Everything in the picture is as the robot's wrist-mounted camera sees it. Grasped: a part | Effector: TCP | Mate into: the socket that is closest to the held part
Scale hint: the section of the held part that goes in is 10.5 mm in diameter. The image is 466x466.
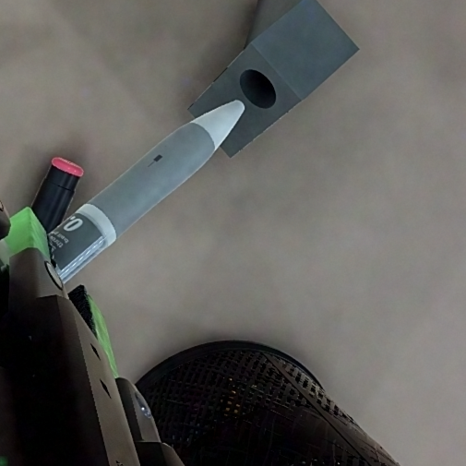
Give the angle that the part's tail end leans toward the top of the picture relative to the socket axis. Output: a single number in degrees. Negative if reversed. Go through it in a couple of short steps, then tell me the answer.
Leading end at (239, 105)
50 mm back along its center line: (100, 221)
If it were straight, that would be at (102, 223)
The difference has a component of 2.0 px toward the top of the picture
At about 4.42 px/mm, that's 2.0 / 4.42 = 0.5 mm
Its tail end leans asin(0.5 / 50) = 1° that way, so its leading end points toward the bottom of the picture
Answer: 1
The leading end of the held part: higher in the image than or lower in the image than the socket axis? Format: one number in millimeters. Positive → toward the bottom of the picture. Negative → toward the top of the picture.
0.2
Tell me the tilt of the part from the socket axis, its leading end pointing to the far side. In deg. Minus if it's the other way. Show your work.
If it were straight, the part would be seen about 53° from end-on
It's seen about 54° from end-on
Its tail end leans 54 - 53 = 1° to the far side, so its leading end points to the near side
Answer: -1
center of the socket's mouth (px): (257, 89)
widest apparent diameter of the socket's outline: 45 px
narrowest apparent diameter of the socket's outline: 29 px
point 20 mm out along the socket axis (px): (206, 132)
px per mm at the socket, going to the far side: 2.5
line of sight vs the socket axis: 52°
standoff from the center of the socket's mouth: 5.1 mm
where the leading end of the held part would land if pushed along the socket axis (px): (252, 94)
